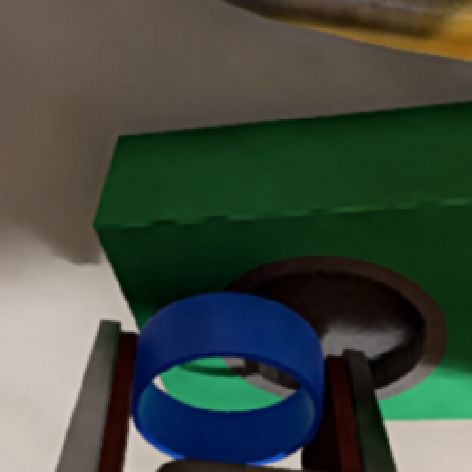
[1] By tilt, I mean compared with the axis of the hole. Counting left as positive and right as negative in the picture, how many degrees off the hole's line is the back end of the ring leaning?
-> -6°

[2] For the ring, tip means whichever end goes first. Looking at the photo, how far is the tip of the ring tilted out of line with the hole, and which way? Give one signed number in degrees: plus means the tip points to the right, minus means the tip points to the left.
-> -6°

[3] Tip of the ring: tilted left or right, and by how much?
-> Left by 6°

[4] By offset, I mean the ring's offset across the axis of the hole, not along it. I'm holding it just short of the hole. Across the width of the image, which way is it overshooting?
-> To the left.

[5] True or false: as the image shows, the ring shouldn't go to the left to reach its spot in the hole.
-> True

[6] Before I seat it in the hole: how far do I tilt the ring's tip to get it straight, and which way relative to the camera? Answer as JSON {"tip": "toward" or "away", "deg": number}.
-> {"tip": "toward", "deg": 4}

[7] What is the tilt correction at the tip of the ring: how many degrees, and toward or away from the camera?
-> 4° toward the camera

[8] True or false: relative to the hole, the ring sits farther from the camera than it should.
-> False
